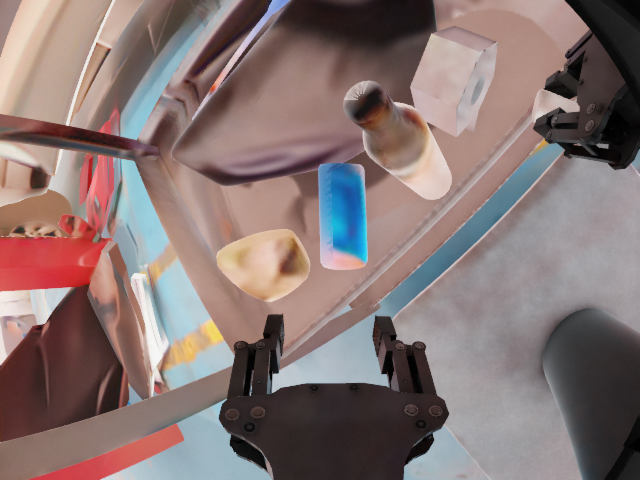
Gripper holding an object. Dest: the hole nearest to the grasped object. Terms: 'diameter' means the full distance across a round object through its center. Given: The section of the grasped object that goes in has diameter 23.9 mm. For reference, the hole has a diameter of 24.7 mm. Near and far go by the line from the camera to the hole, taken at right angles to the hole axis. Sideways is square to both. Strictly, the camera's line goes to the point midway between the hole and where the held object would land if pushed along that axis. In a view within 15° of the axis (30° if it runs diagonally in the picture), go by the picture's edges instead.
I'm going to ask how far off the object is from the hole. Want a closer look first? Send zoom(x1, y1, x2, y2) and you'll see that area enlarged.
zoom(430, 10, 550, 130)
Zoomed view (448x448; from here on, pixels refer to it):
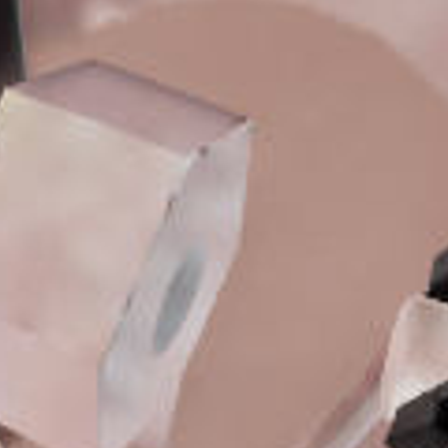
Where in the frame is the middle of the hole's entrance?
[180, 297]
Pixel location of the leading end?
[396, 355]
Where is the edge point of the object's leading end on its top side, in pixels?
[412, 291]
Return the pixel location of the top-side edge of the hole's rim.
[204, 238]
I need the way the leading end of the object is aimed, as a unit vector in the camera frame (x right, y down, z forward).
[-0.87, -0.34, 0.36]
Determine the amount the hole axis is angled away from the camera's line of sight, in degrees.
78 deg
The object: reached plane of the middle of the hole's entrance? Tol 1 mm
no
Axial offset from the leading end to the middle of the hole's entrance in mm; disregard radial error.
40.3 mm
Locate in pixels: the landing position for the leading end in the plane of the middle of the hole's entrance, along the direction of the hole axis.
[197, 251]
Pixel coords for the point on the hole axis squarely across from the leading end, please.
[375, 402]
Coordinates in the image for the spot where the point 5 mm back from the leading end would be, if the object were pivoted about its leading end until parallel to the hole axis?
[421, 369]
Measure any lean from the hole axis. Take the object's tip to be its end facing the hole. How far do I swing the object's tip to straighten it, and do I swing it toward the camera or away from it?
11°, away from the camera
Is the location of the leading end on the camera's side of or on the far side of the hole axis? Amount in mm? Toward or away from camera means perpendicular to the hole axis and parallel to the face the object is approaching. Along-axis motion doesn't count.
Unclear from this view: probably between 6.0 mm to the camera's side and 8.0 mm to the far side. A closer look or another angle would help.
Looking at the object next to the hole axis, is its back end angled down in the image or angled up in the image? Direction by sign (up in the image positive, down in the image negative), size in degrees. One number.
+10
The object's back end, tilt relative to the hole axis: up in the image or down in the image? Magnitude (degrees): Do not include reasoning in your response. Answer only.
up, 10 deg
